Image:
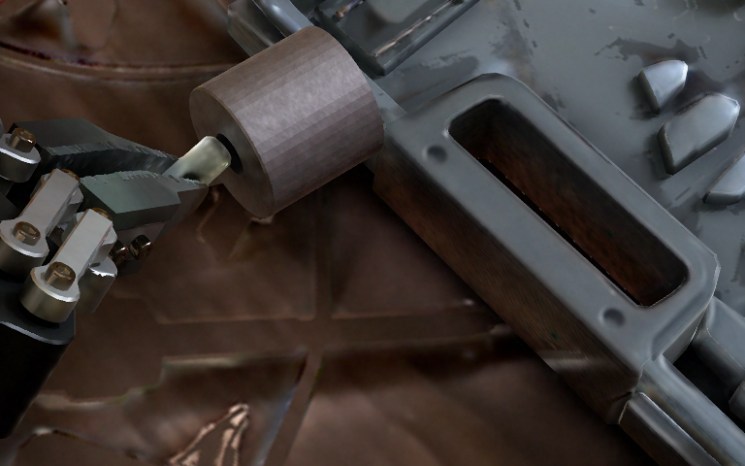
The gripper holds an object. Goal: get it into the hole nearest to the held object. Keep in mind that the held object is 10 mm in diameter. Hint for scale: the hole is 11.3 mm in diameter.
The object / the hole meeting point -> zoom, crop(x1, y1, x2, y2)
crop(160, 90, 260, 190)
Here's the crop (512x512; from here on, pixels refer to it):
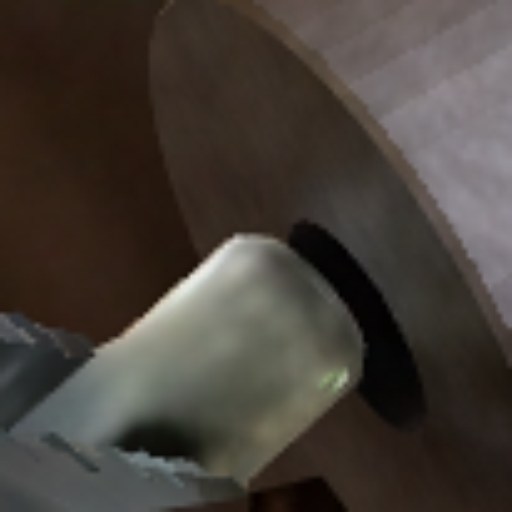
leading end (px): (307, 298)
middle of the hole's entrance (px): (357, 327)
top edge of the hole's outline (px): (296, 221)
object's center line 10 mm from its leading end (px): (155, 434)
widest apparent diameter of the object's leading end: 189 px
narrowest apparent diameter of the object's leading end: 58 px
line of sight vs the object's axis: 72 degrees
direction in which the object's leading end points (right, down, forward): [0.68, -0.65, 0.34]
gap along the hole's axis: 2.0 mm
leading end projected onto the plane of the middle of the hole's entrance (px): (342, 278)
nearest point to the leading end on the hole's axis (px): (322, 347)
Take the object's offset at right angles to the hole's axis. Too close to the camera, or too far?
Too close.
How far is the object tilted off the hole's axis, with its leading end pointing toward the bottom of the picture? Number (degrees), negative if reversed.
-11
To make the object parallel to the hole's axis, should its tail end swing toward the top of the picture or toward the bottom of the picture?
up
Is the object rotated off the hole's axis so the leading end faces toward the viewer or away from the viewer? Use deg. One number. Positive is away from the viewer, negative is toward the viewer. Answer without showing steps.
1
